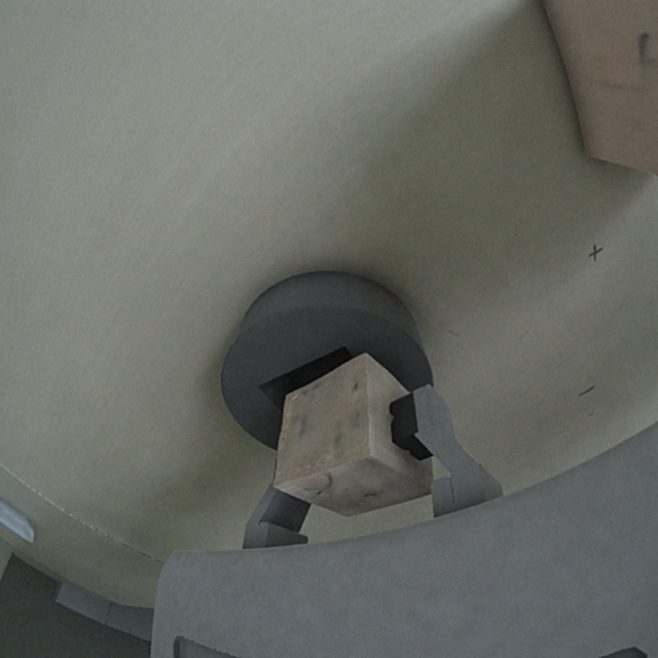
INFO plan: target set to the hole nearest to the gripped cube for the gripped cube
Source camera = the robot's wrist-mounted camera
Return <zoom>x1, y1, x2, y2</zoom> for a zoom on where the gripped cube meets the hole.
<zoom>190, 200, 570, 580</zoom>
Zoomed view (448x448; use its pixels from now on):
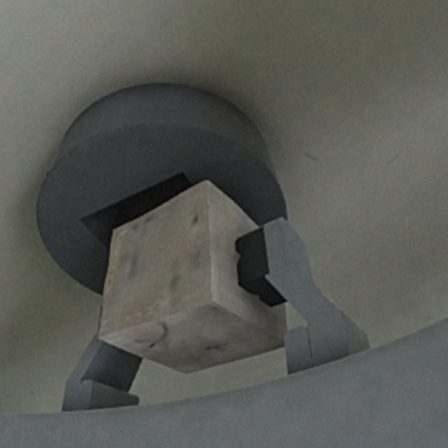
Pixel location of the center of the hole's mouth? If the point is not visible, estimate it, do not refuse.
(160, 236)
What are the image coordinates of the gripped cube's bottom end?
(195, 235)
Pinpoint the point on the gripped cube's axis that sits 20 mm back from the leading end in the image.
(196, 286)
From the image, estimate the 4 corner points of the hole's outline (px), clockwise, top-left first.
(79, 219), (182, 171), (238, 250), (143, 285)
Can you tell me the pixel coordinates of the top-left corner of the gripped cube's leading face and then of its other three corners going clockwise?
(112, 229), (207, 176), (275, 239), (186, 277)
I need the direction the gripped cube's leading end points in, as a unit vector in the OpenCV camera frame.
[0.04, -0.66, 0.75]
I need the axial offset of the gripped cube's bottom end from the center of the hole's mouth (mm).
8
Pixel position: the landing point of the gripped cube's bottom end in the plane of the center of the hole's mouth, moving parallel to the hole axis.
(194, 219)
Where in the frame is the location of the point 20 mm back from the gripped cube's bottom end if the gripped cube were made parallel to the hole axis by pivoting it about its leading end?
(197, 281)
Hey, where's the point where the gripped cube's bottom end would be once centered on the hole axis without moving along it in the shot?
(159, 252)
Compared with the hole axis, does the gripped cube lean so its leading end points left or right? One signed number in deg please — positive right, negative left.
1
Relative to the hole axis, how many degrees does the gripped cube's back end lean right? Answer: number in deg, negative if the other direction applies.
-1
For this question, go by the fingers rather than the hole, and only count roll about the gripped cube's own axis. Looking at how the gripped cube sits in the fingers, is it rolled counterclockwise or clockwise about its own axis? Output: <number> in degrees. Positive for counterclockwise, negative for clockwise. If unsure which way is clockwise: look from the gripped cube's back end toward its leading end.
1
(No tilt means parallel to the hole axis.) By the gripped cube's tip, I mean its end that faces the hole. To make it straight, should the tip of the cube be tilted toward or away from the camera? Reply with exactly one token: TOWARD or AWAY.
AWAY
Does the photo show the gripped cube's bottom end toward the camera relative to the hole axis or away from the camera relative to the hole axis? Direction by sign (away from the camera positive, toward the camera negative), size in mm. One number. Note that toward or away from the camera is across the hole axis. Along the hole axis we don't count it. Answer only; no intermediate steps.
-8
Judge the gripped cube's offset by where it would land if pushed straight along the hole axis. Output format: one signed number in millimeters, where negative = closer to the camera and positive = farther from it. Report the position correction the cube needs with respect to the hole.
8
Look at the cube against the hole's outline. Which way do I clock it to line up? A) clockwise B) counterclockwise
A
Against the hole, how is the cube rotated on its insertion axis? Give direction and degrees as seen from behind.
Anticlockwise 10°
